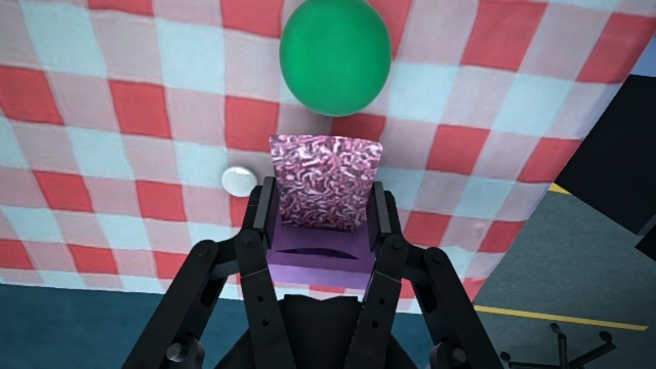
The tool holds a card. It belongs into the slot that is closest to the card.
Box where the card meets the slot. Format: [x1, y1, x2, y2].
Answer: [260, 100, 400, 240]
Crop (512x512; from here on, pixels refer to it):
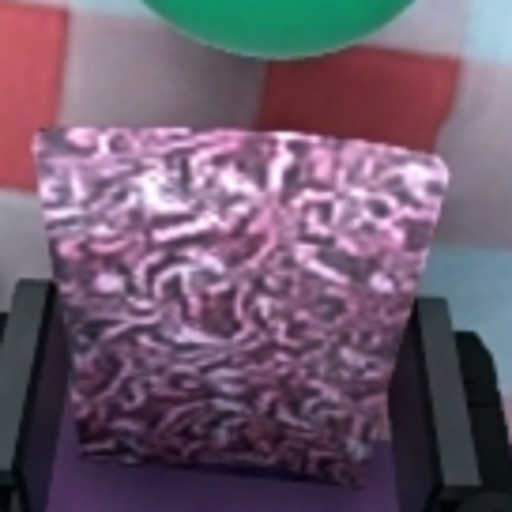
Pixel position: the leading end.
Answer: (221,468)
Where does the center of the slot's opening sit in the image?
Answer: (220,460)
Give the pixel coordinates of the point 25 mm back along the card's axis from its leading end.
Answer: (226,398)
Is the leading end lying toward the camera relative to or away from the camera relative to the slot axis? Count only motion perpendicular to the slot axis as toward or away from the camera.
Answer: toward
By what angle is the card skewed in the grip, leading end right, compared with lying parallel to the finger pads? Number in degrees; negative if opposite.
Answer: 0
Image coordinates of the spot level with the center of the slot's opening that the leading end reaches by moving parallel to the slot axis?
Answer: (221,472)
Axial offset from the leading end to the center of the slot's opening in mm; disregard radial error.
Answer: 1 mm
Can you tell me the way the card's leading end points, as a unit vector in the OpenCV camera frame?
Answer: [-0.05, 0.64, 0.77]
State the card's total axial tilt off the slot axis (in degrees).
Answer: 1
